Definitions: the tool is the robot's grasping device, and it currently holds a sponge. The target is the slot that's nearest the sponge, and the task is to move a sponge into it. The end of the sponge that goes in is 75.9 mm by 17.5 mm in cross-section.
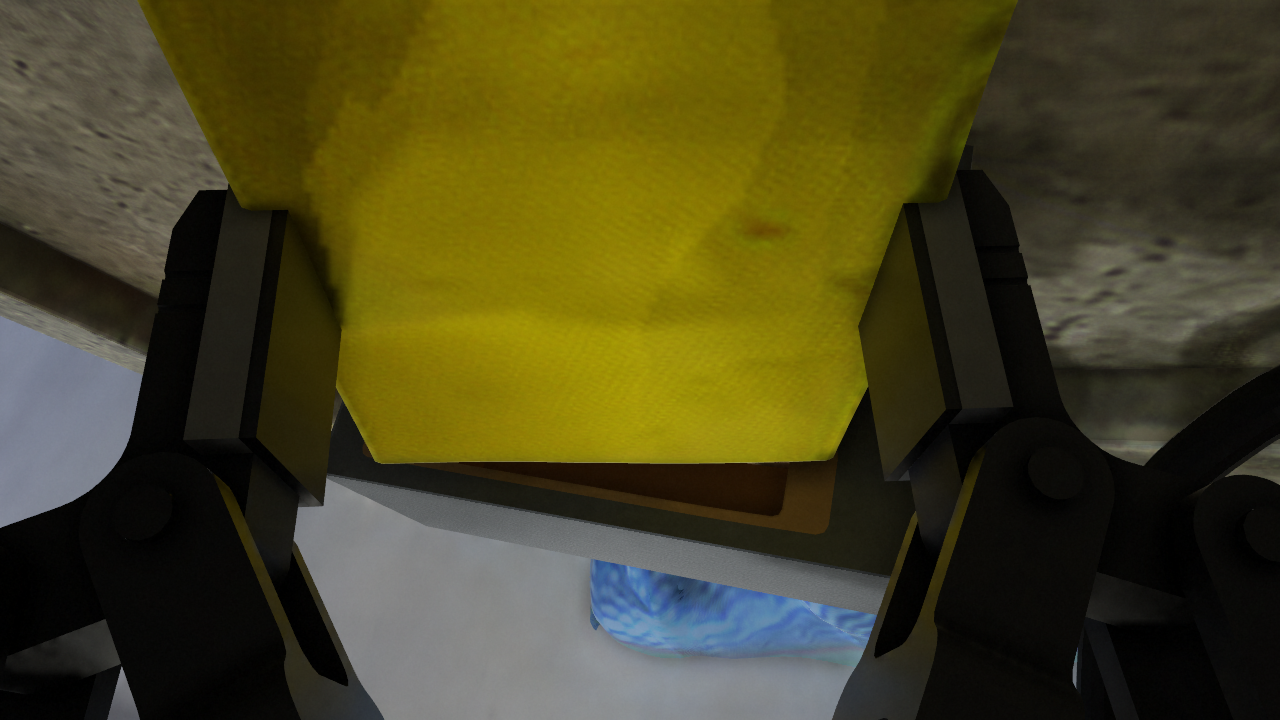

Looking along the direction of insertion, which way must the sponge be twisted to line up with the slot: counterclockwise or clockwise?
clockwise

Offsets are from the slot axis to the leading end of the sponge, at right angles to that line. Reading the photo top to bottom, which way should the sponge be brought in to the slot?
Toward the top

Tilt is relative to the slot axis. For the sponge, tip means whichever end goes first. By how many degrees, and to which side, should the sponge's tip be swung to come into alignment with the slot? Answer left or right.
17 degrees, right

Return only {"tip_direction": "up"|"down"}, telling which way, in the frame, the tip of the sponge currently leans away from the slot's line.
{"tip_direction": "down"}

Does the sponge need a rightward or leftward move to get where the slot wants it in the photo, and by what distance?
Leftward, 8.8 mm
